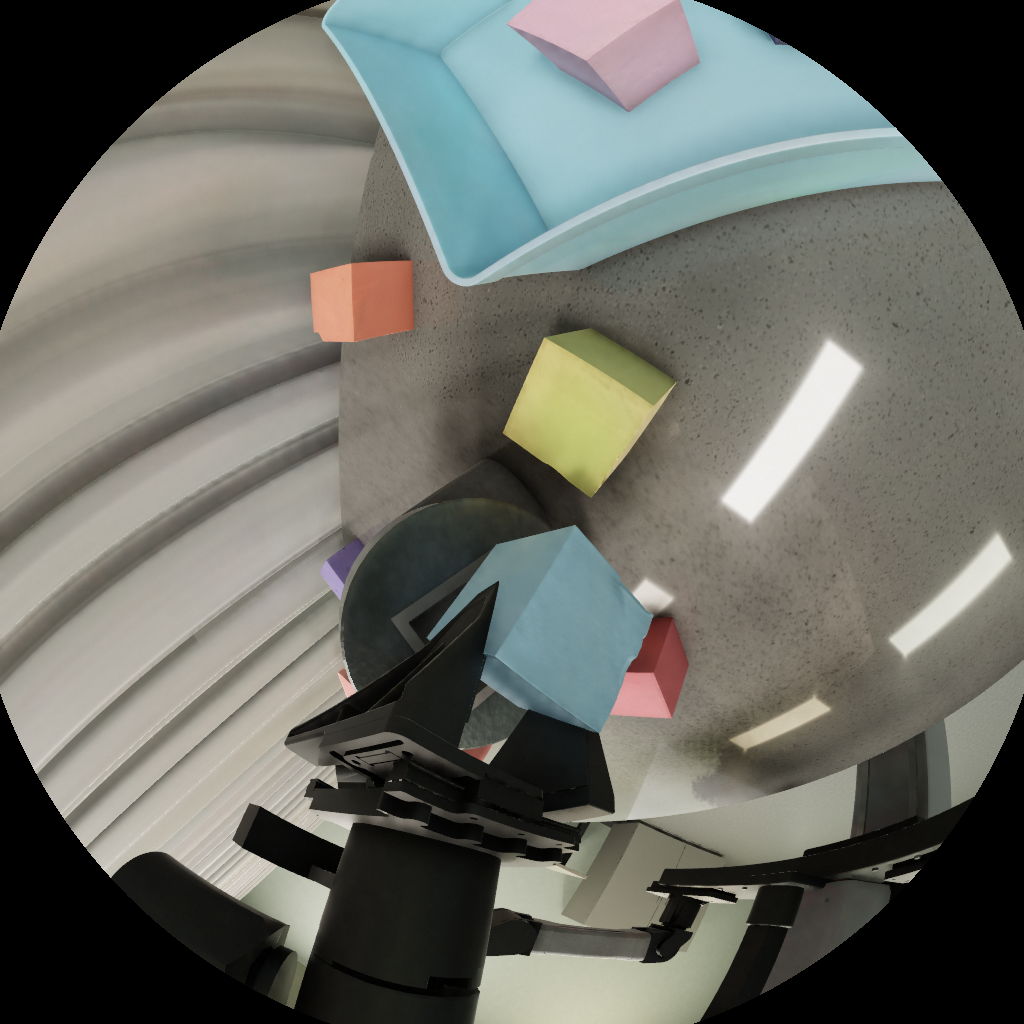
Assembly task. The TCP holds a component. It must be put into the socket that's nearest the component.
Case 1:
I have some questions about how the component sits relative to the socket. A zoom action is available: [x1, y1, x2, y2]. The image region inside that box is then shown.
[310, 490, 600, 780]
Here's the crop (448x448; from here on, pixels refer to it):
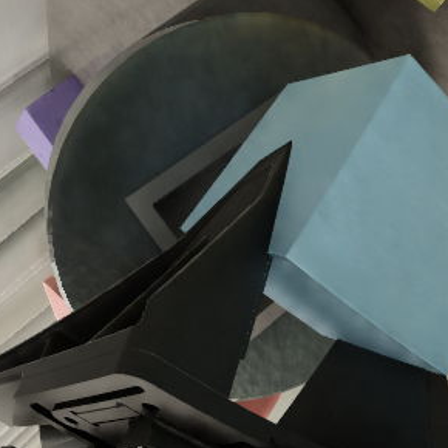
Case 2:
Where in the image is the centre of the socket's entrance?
(261, 223)
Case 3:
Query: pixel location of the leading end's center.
(303, 212)
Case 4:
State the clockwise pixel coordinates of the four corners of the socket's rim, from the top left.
(152, 204), (280, 111), (355, 234), (244, 325)
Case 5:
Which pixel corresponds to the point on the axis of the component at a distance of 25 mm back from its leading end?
(349, 216)
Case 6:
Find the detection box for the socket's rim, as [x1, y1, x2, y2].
[152, 111, 355, 325]
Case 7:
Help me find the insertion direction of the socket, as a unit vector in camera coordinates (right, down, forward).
[-0.46, 0.04, 0.89]
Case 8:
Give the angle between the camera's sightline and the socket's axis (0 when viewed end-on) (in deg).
27 deg
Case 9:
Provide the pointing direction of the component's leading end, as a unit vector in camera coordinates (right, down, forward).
[-0.56, 0.20, 0.80]
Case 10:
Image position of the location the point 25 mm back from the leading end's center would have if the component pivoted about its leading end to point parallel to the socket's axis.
(341, 232)
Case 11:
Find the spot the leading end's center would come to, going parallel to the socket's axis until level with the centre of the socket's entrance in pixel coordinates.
(262, 191)
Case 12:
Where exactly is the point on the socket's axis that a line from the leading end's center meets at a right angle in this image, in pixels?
(302, 249)
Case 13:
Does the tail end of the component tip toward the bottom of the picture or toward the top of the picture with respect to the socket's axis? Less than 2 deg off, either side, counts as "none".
Up
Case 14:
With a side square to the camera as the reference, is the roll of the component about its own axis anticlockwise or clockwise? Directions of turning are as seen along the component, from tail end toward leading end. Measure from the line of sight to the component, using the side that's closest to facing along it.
Clockwise
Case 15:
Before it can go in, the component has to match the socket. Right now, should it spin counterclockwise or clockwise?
clockwise
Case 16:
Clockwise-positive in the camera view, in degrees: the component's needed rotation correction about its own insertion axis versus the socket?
14°
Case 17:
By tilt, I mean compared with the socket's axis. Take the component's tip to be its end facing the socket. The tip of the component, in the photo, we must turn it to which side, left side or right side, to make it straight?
right
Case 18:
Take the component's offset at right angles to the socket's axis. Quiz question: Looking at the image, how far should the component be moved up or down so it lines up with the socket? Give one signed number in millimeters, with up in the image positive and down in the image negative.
-13 mm
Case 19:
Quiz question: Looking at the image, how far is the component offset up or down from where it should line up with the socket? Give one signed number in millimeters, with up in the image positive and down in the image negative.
+13 mm
